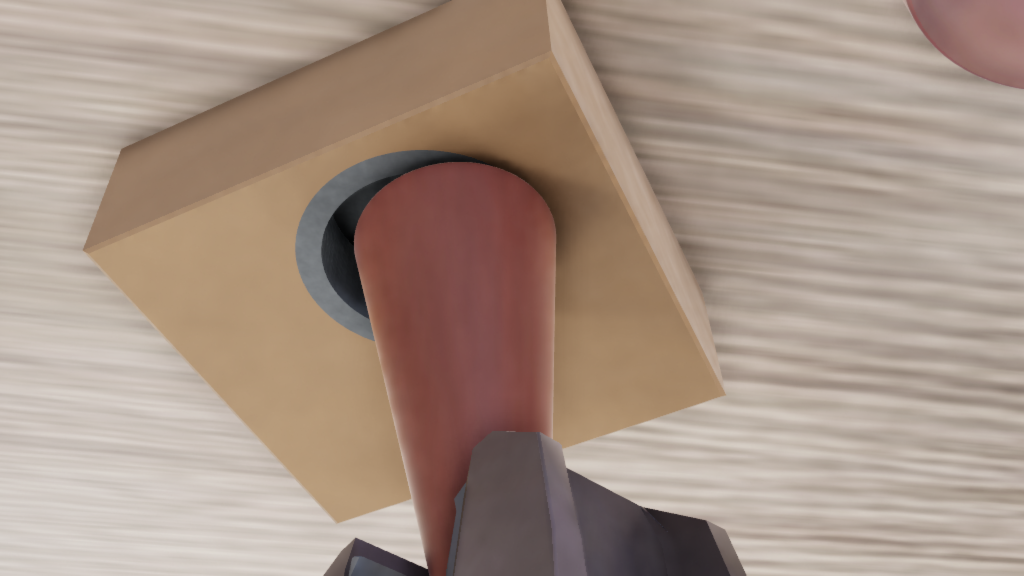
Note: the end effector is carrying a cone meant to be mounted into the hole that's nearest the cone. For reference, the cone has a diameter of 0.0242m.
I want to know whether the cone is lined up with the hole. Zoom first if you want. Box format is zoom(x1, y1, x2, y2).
zoom(280, 60, 790, 570)
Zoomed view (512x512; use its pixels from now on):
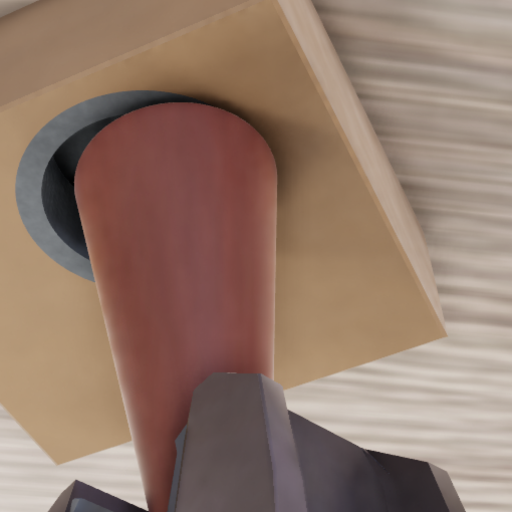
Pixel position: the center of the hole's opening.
(146, 197)
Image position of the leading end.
(176, 182)
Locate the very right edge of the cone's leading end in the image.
(276, 180)
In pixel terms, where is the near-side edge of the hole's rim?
(147, 112)
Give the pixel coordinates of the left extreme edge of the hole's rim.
(41, 195)
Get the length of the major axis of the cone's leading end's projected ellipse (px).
203
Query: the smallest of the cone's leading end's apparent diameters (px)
154
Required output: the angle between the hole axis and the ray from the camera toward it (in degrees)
40
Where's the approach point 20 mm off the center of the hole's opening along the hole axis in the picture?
(142, 314)
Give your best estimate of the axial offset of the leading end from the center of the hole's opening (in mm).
1
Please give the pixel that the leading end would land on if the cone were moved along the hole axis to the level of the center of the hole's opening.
(176, 175)
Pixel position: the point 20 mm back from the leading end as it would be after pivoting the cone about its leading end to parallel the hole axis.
(175, 299)
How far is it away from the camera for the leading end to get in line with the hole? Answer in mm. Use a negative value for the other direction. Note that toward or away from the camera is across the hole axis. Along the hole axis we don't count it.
4
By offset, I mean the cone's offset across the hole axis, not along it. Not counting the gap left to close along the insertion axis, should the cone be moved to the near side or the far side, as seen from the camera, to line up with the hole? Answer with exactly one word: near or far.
far
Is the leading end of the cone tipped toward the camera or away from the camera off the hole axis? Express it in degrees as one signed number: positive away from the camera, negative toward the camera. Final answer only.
-1
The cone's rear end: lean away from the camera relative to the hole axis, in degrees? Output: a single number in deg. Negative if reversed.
1
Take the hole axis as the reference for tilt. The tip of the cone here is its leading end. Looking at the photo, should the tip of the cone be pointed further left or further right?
It should be pointed further right.
